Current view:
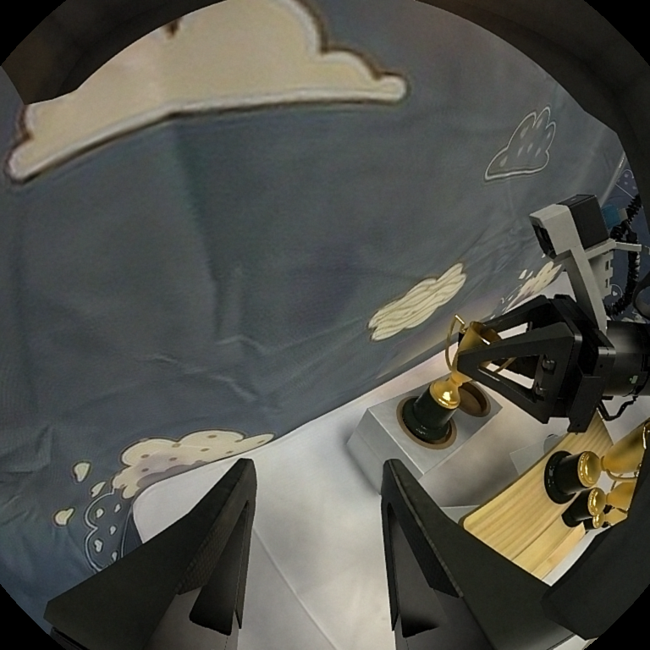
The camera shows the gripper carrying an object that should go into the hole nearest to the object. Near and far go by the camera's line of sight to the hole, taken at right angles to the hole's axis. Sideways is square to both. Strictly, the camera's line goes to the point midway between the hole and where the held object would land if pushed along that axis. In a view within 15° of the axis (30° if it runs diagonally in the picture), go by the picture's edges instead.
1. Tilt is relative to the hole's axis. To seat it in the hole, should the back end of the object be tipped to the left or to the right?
left

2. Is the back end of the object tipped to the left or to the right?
right

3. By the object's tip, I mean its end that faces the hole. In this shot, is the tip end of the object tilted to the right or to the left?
It's tilted to the left.

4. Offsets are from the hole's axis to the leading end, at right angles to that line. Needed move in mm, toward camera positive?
-3.0 mm

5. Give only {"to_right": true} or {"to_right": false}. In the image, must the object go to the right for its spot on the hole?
{"to_right": true}

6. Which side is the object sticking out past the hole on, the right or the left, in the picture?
left
